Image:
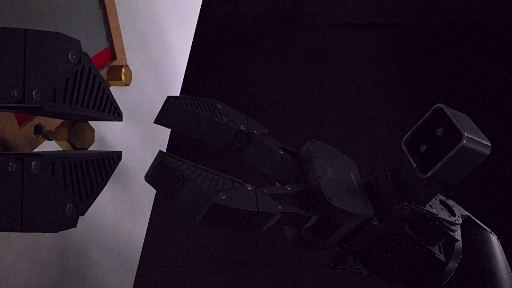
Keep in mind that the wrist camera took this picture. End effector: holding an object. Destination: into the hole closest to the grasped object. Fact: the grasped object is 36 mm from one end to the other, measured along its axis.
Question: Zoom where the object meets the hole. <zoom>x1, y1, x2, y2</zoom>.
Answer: <zoom>0, 90, 110, 200</zoom>
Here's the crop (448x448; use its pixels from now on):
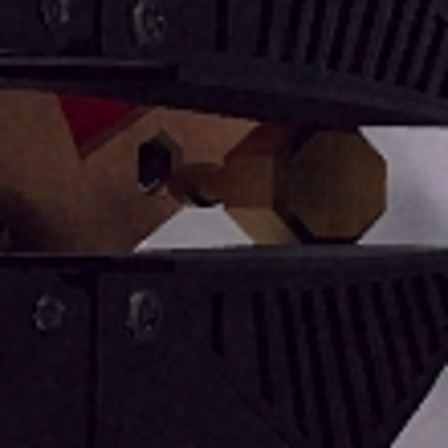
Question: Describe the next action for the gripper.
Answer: Swing the object's rear end 26° farther from the camera, pivoting on its leading end. Shift the object 2.4 mm up in the image and 2.8 mm farther from the camera. Then guide it straight in.
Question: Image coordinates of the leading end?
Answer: [175, 184]
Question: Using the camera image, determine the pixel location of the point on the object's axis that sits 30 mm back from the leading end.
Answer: [305, 184]
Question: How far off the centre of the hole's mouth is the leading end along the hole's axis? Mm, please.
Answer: 4.3 mm
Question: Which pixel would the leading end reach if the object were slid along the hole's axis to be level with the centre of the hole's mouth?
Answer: [146, 183]
